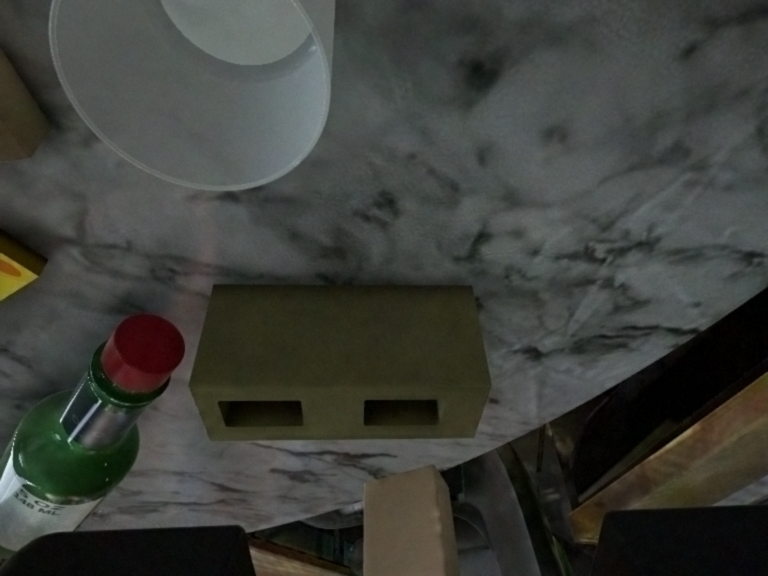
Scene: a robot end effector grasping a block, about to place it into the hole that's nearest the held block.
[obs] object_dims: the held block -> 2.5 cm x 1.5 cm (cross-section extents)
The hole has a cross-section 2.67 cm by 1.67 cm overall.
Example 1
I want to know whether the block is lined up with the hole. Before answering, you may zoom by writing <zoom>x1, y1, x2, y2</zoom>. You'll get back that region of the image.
<zoom>290, 296, 570, 576</zoom>
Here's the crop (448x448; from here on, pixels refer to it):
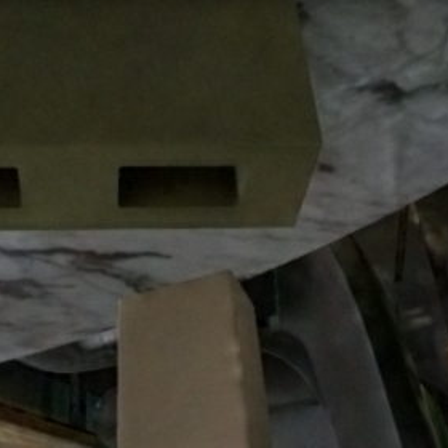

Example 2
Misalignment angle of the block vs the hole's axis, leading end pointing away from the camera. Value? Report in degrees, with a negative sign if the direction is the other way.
10

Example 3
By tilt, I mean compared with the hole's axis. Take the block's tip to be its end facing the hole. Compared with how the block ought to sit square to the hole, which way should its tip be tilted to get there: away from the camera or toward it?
Toward it

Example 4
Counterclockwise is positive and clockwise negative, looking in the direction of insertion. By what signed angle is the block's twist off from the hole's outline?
+25°

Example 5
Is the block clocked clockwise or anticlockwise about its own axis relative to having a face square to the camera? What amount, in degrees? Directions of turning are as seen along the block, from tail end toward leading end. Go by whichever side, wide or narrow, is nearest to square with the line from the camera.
20 deg anticlockwise

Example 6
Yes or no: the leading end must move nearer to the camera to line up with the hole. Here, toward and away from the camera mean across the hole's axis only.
Yes
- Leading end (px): (186, 301)
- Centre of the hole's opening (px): (181, 187)
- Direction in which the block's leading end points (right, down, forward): [-0.02, -0.61, 0.80]
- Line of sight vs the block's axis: 57 deg
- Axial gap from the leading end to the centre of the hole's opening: 18.3 mm
